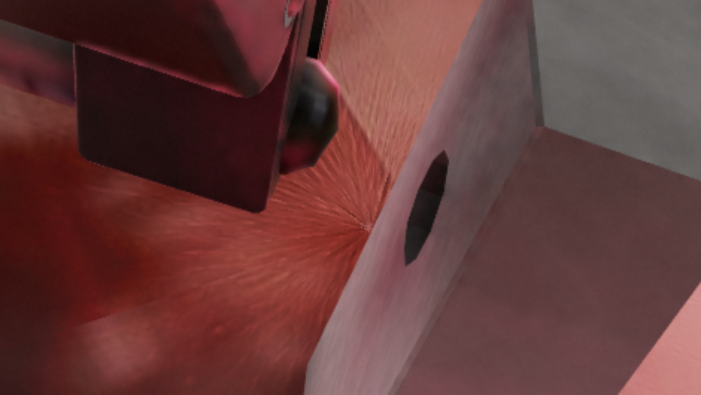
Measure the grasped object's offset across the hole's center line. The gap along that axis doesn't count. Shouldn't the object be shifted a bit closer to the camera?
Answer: No
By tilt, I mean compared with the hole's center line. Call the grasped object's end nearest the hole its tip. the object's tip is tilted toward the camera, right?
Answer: yes
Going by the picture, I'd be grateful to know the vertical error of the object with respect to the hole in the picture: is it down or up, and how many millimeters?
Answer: Up, 5.3 mm
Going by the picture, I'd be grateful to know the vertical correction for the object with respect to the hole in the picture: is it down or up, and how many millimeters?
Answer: Down, 5.3 mm
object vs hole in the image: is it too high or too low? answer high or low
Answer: high
